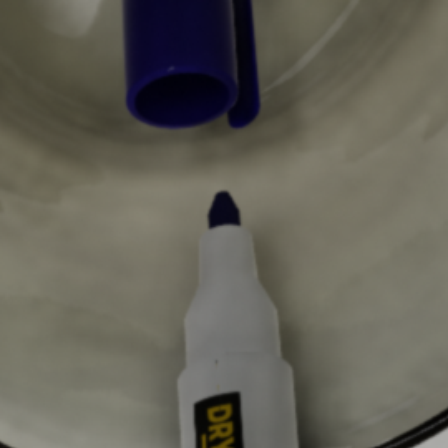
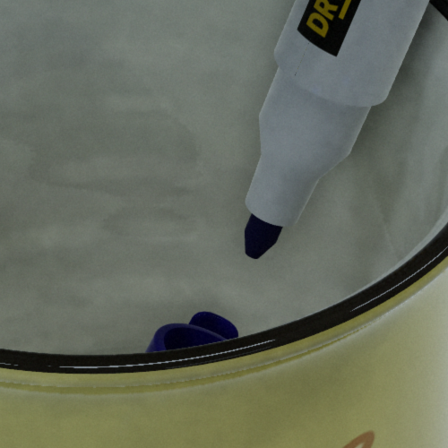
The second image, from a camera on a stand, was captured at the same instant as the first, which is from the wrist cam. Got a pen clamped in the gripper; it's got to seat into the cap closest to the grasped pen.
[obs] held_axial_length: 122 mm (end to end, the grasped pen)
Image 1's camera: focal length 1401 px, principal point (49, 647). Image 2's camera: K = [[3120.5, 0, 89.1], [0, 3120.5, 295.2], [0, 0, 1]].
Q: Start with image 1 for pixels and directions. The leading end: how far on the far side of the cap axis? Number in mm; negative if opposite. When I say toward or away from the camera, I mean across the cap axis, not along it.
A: 2

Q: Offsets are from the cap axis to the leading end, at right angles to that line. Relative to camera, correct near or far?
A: Near

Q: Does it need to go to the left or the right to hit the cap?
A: left

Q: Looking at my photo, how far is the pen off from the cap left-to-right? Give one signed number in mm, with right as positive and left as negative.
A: +5 mm

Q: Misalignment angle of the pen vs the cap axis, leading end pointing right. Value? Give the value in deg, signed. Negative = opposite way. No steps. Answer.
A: 0

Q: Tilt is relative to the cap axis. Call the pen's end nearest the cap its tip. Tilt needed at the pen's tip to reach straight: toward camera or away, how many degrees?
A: Toward, 7°
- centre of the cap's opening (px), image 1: (181, 99)
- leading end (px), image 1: (222, 192)
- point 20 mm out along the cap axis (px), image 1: (188, 234)
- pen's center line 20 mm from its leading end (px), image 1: (231, 321)
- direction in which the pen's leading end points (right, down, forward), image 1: [-0.02, -0.96, 0.28]
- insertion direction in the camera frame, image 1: [-0.03, -0.99, 0.17]
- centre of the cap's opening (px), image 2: (209, 359)
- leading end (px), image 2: (251, 257)
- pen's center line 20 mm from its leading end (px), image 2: (306, 129)
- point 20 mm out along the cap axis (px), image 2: (278, 235)
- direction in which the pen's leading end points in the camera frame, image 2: [-0.32, 0.80, 0.50]
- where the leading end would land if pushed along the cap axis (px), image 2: (206, 337)
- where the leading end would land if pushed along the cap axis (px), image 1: (217, 104)
